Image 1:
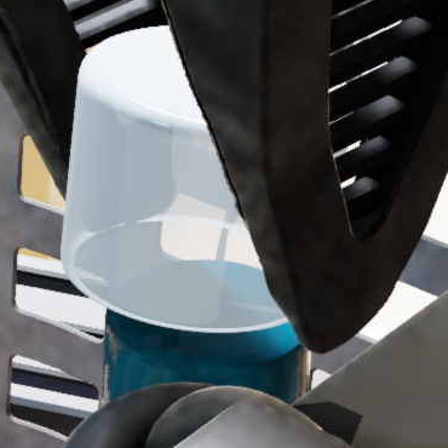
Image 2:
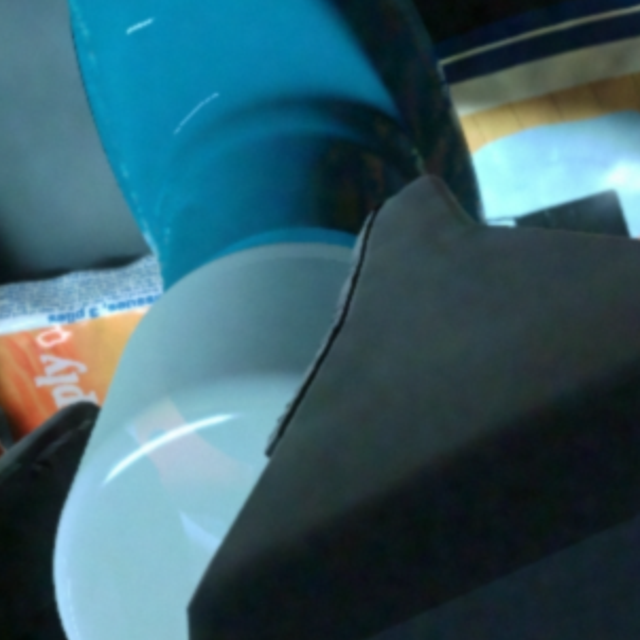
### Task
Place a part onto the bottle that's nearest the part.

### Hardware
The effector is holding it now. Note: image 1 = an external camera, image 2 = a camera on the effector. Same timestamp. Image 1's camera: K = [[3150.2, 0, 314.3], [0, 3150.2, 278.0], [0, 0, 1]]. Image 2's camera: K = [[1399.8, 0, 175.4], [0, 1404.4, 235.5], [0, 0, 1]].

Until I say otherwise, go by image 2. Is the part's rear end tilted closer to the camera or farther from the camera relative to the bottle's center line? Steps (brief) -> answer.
If it were straight, the part would be seen about 35° from end-on
It's seen about 29° from end-on
Its rear end leans 35 - 29 = 6° closer to the camera, so its leading end points farther from the camera
Answer: Closer

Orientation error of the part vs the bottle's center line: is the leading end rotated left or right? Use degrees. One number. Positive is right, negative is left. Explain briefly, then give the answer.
Leading end at (303, 416)
10 mm back along its center line: (298, 477)
If it were straight, that would be at (306, 488)
The difference has a component of 7.9 px left
At about 12.58 px/mm, that's 7.9 / 12.58 = 0.6 mm
Its rear end leans asin(0.6 / 10) = 3° that way, so its leading end points right
Answer: 3

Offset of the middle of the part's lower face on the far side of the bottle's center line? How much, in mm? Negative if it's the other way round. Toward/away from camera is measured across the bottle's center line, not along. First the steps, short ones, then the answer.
Image 2: leading end at (303, 416), bottle at (303, 362)
Image 1: leading end at (192, 273), bottle at (209, 306)
Let g be the gap along the axis, d the offset away from image 2's camera, and s the offset to the right in image 2
s ≈ -0.3 mm
In image 2 it looks 4.6 mm out along the axis: 0.54 g + 0.84 d = 4.6
In image 1 it looks 4.1 mm out along the axis: 0.85 g - 0.14 d - 0.51 s = 4.1
Solving: g = 5.0 mm, d = 2.3 mm
Answer: 2.3
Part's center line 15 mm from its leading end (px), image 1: (206, 163)
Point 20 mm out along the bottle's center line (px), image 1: (214, 166)
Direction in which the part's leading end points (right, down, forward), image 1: [-0.13, 0.89, 0.43]
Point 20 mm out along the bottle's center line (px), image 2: (310, 504)
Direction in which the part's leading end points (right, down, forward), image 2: [0.12, -0.37, 0.92]
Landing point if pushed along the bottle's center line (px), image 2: (301, 384)
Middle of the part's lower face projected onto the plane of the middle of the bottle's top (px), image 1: (191, 307)

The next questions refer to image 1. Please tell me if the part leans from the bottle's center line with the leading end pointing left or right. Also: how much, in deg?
Left, 5°

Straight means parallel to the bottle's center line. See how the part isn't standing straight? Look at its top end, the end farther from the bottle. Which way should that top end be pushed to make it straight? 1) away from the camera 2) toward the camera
2

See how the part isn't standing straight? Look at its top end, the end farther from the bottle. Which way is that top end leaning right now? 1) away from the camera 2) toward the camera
1

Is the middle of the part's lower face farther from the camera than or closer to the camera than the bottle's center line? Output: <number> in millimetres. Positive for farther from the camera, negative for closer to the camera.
-0.4
